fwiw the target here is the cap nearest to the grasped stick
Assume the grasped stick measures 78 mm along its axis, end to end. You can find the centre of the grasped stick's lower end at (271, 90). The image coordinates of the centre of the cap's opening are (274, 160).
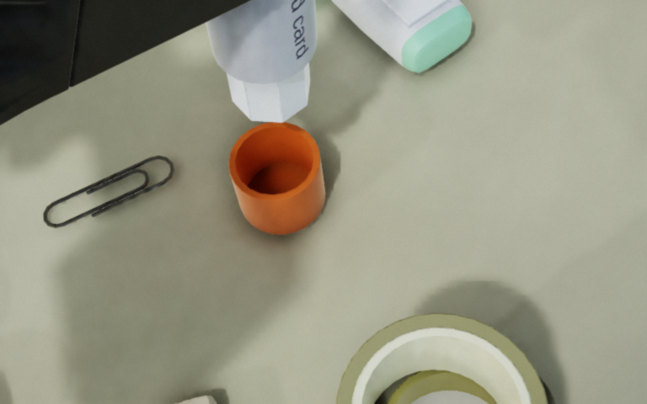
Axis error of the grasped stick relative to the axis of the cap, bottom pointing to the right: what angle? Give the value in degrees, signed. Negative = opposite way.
-2

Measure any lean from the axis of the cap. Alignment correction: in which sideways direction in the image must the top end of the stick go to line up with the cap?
Left

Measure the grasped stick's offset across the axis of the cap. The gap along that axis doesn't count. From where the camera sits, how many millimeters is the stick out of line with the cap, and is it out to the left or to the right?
3 mm, to the right

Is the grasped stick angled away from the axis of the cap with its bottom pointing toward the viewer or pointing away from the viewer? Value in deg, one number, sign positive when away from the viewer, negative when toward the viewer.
1

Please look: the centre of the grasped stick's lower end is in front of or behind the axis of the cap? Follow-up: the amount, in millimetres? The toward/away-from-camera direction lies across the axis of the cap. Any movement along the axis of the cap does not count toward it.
behind, 1 mm

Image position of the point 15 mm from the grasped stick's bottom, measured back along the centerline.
(265, 45)

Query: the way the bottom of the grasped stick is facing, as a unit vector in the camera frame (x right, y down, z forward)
[0.03, 0.47, 0.88]

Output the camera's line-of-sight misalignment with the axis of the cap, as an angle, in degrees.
32°

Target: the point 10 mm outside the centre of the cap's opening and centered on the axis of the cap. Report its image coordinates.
(269, 137)

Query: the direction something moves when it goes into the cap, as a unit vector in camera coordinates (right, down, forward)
[0.07, 0.47, 0.88]

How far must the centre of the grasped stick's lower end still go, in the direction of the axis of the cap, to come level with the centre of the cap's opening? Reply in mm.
25 mm

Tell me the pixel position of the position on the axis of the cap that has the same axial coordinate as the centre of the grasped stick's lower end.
(260, 97)

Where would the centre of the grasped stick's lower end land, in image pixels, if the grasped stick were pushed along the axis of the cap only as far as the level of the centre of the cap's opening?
(284, 153)
